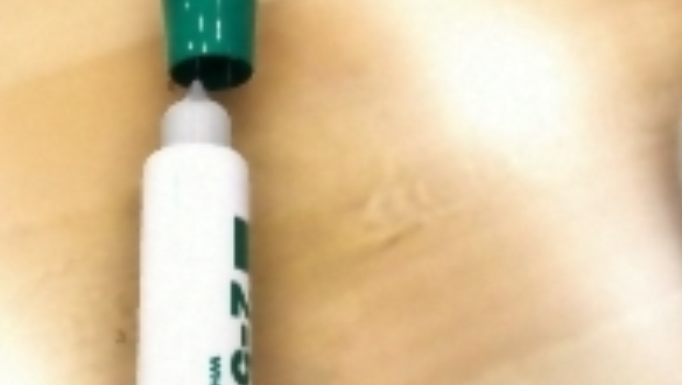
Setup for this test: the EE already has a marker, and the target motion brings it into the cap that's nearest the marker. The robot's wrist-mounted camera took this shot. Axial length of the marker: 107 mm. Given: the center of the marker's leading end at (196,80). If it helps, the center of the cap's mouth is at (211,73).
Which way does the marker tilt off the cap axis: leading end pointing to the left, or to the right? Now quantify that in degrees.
1° right
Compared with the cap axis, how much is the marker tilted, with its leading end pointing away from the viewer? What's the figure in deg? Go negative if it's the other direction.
1
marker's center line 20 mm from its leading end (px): (196,188)
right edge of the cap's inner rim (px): (251,72)
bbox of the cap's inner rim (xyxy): [171, 55, 250, 90]
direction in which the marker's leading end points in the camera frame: [-0.03, -0.92, 0.40]
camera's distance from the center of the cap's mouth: 19.6 cm
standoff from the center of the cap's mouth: 0.6 mm
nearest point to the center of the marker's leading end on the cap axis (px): (211,76)
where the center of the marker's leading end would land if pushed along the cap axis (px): (196,77)
